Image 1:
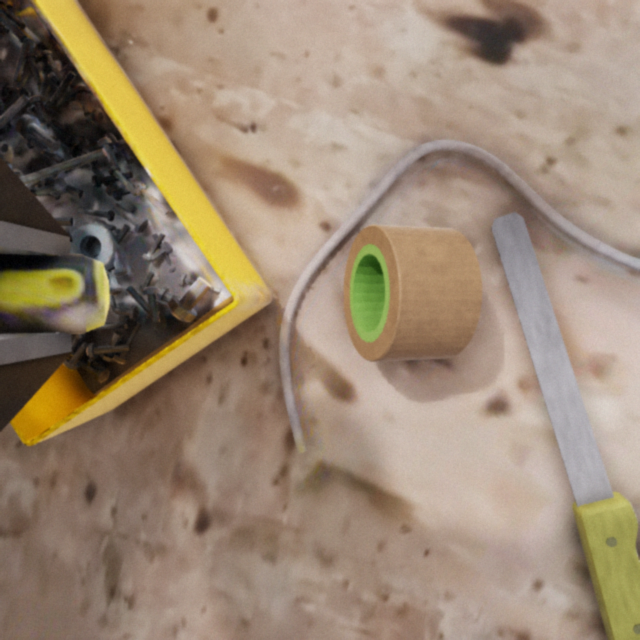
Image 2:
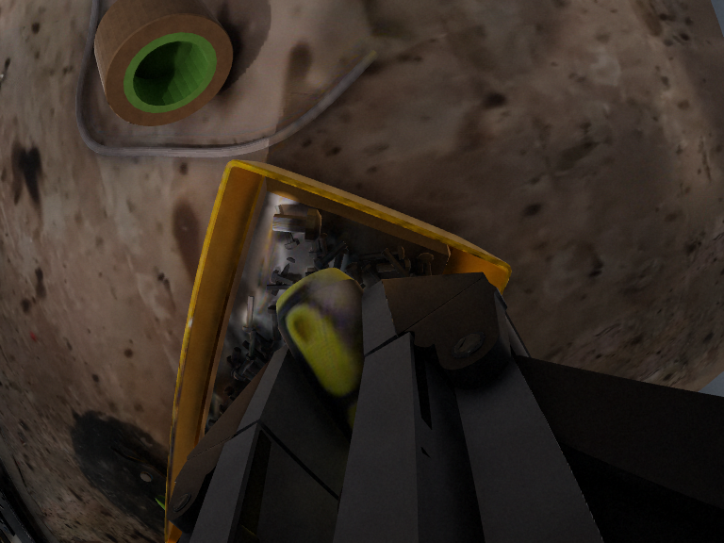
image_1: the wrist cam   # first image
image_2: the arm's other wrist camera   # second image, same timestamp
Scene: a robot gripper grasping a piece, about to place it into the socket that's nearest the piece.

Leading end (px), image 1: (108, 294)
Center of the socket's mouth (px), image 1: (367, 293)
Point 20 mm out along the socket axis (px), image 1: (310, 293)
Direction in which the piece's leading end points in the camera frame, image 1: [0.91, -0.02, 0.41]
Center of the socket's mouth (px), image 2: (171, 74)
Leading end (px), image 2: (305, 284)
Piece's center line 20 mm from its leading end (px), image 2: (345, 349)
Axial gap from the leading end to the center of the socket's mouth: 80.4 mm
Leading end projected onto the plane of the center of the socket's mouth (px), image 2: (193, 93)
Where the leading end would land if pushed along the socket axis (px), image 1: (352, 293)
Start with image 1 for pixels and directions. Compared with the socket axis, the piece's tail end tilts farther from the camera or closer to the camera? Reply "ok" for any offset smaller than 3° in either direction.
Closer
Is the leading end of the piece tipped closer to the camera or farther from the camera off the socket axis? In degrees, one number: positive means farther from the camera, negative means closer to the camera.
5
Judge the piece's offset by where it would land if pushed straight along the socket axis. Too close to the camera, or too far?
Too far.
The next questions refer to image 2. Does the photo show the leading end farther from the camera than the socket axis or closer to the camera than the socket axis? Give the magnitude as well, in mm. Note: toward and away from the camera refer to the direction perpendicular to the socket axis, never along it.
Farther, 13.3 mm
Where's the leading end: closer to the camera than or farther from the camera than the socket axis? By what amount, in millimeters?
Farther, 13.3 mm
